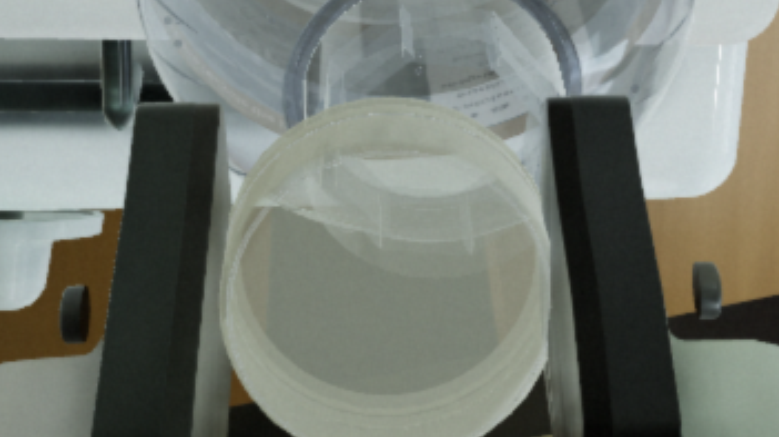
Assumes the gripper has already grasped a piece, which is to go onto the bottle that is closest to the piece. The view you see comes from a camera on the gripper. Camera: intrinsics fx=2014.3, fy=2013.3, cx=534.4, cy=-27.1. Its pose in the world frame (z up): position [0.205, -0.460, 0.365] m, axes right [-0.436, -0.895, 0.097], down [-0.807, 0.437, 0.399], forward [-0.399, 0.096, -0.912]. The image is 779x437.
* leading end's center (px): (388, 255)
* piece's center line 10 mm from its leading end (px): (390, 295)
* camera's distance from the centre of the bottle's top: 18.2 cm
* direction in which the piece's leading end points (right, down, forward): [-0.08, -0.17, 0.98]
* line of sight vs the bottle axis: 29°
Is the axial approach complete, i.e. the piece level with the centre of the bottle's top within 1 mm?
no
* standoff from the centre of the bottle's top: 13.2 mm
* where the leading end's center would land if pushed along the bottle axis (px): (384, 178)
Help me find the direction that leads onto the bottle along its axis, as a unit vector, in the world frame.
[0.00, 0.00, -1.00]
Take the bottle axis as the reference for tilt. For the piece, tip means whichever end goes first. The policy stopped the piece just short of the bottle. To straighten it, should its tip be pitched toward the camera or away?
Its tip should be pitched toward the camera.
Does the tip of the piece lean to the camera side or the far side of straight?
It leans to the far side, by 13°.
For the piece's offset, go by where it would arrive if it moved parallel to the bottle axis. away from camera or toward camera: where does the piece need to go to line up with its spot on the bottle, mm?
toward camera, 2.0 mm
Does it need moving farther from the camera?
No.
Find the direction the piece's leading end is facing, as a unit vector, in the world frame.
[-0.21, 0.09, -0.97]
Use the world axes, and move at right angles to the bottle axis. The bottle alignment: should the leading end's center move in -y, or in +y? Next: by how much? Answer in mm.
-y, 5.6 mm
